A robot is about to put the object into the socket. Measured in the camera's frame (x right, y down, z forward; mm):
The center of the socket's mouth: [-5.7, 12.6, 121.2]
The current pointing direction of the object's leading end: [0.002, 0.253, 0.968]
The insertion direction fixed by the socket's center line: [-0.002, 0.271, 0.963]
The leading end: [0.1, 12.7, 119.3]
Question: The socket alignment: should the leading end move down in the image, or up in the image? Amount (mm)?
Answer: Up, 0.7 mm

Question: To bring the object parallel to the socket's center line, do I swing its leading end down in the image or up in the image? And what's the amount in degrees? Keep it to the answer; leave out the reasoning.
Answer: Down, 1°

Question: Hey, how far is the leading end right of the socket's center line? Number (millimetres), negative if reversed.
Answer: +5.8
